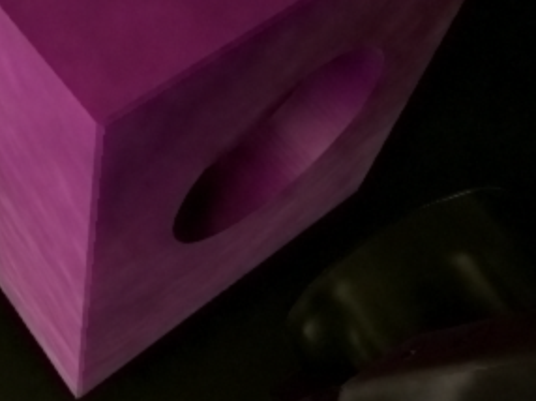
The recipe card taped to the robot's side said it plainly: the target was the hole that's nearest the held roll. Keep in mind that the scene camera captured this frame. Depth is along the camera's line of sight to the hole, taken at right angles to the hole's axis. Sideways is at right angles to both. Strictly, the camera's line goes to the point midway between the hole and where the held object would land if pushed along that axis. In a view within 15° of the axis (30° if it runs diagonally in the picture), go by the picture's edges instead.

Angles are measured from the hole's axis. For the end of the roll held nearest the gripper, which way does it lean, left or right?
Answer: left

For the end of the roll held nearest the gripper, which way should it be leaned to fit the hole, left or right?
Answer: right

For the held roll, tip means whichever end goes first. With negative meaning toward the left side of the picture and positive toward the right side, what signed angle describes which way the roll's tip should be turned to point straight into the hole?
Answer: -8°

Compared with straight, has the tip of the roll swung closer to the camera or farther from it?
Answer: farther

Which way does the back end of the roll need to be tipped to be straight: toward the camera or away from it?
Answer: The back end needs to be tipped away from the camera.

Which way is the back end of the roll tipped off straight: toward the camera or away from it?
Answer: The back end is tipped toward the camera.
